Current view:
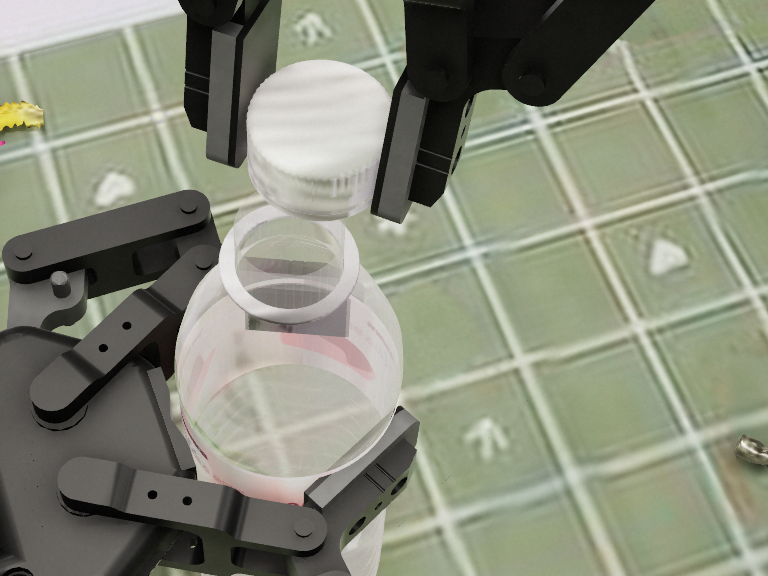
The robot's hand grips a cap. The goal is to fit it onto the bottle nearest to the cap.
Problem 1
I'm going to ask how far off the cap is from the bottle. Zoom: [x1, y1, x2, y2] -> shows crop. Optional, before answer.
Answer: [140, 10, 550, 420]
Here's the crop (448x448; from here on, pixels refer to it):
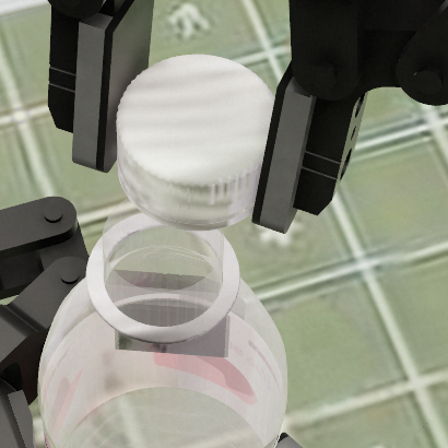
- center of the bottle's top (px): (163, 274)
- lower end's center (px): (197, 165)
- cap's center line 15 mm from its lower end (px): (198, 118)
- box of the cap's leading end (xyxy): [117, 101, 276, 231]
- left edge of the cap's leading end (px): (117, 163)
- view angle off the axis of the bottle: 31 degrees
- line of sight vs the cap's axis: 36 degrees
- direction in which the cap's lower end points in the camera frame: [-0.05, 0.52, 0.85]
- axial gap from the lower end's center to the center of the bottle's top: 42.5 mm
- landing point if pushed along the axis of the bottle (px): (193, 276)
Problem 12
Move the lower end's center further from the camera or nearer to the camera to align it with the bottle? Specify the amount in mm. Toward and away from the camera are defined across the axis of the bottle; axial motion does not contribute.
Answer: further, 0.5 mm
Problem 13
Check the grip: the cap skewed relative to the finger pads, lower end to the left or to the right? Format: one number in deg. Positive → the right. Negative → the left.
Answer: 0
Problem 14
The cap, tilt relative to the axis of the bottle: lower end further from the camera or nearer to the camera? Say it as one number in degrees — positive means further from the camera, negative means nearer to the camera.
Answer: -1
